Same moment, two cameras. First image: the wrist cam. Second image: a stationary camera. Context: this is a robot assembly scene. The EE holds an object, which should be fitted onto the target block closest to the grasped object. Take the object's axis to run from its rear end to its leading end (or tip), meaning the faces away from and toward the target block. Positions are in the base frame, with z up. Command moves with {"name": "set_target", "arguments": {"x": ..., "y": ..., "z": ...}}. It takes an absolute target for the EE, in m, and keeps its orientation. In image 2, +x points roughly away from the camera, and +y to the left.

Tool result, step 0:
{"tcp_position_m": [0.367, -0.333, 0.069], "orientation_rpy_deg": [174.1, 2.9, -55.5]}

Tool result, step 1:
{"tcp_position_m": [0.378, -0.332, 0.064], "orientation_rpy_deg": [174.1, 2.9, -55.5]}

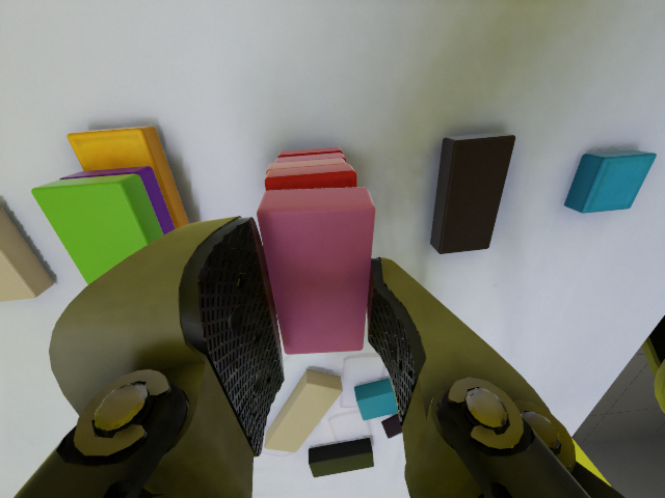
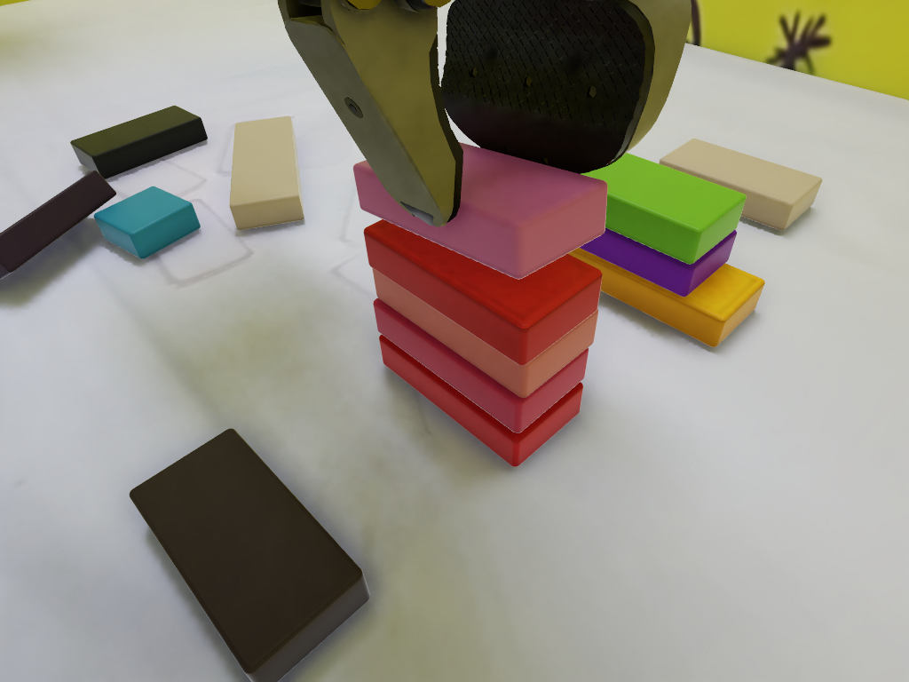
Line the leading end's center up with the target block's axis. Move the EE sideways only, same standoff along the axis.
{"name": "set_target", "arguments": {"x": 0.378, "y": -0.332, "z": 0.064}}

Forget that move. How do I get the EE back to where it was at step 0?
{"name": "set_target", "arguments": {"x": 0.367, "y": -0.333, "z": 0.069}}

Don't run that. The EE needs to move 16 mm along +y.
{"name": "set_target", "arguments": {"x": 0.378, "y": -0.316, "z": 0.064}}
